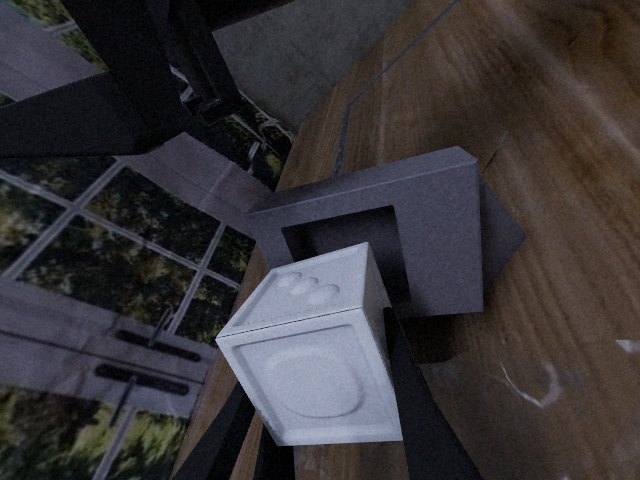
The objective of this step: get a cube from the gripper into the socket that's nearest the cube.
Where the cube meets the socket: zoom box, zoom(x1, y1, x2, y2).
zoom(110, 110, 480, 480)
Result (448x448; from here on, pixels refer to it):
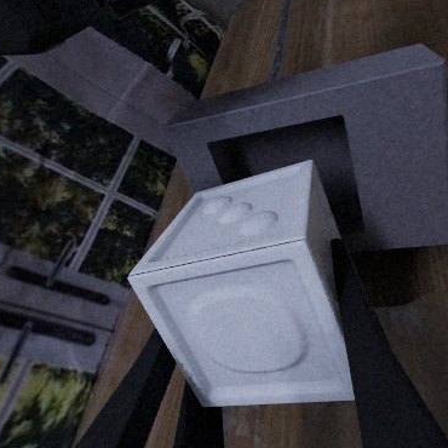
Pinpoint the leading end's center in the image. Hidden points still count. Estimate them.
(273, 230)
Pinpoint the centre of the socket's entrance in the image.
(287, 188)
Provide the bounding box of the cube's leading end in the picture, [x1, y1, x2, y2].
[195, 157, 352, 289]
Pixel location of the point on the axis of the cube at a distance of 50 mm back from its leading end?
(247, 328)
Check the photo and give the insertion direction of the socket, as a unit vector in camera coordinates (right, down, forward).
[0.18, -0.49, 0.85]
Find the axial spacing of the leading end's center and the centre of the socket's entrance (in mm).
5.4 mm
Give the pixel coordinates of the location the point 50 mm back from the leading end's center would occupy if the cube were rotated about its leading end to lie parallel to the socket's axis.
(251, 347)
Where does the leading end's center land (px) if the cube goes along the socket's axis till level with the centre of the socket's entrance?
(274, 222)
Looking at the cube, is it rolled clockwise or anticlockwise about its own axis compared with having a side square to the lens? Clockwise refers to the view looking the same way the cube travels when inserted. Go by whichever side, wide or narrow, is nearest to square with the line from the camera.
anticlockwise
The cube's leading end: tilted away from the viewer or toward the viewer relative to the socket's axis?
away
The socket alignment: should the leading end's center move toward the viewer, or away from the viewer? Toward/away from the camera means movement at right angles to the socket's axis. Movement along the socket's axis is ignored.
toward
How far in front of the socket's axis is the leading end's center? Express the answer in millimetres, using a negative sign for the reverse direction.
-19.5
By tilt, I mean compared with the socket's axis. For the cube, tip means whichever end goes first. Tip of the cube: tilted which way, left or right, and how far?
2° to the right
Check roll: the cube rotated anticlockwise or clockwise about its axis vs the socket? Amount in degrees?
anticlockwise, 6 deg
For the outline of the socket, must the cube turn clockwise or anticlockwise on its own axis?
clockwise
